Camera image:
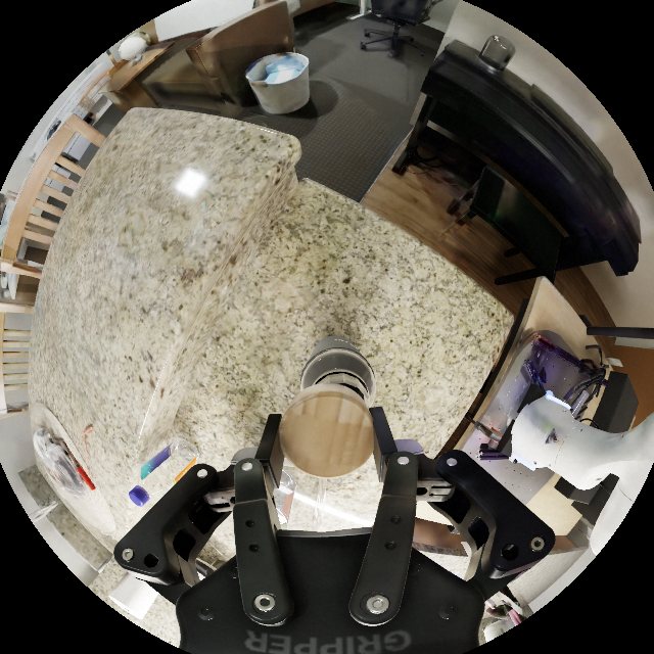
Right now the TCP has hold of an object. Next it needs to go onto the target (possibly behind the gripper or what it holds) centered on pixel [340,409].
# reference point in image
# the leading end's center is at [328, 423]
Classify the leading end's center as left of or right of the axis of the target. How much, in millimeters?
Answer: 8.2 mm left
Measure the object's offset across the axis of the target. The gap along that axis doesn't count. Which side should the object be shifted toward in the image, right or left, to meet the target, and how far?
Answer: Right, 8.2 mm
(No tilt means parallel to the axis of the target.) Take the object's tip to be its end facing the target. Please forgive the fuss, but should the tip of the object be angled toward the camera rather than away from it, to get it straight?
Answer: Yes
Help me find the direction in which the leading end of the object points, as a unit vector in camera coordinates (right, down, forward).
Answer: [0.02, 0.02, 1.00]
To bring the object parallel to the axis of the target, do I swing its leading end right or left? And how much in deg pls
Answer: 0 degrees
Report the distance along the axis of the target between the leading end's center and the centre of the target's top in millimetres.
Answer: 27.7 mm
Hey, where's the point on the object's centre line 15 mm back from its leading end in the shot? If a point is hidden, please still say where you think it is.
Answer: [327, 433]
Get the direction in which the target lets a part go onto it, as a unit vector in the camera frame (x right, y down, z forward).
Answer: [0.02, -0.03, 1.00]
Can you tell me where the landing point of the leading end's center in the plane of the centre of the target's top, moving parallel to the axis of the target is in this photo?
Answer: [328, 406]
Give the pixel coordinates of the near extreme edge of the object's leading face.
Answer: [326, 382]
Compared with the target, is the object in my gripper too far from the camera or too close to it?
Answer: It's too close to the camera.
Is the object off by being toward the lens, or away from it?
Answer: Toward the lens, 2.5 mm.
